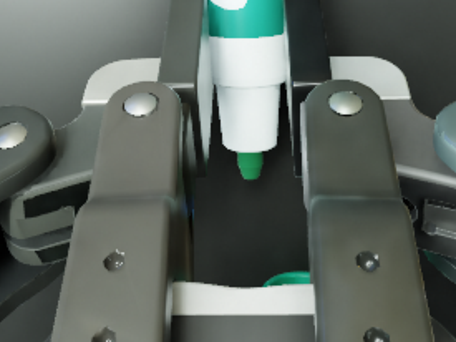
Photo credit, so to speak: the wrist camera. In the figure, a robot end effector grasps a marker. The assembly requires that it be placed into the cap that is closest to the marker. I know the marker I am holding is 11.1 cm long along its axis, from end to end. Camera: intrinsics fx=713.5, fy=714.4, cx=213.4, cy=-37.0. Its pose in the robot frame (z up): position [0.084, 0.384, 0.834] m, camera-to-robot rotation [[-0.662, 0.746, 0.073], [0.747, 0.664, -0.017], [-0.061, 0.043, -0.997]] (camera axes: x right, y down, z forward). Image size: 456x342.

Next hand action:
Shift the marker 9.1 mm right and 2.5 mm away from the camera. Then slide it straight in.
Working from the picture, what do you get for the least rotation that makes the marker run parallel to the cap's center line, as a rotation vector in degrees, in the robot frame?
[1, -1, 1]
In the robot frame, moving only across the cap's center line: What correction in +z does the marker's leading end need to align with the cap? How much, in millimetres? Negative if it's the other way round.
-2.5
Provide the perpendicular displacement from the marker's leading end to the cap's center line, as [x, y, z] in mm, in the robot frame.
[-6.4, 6.5, -2.5]
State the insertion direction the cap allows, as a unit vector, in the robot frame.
[0.72, 0.70, 0.00]
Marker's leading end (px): [250, 177]
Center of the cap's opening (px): [299, 288]
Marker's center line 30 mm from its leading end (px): [246, 34]
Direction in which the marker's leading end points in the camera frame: [0.03, 1.00, 0.06]
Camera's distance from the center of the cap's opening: 16.7 cm
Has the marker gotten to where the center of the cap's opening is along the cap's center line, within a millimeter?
No
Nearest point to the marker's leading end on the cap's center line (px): [294, 172]
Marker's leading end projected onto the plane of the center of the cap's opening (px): [256, 295]
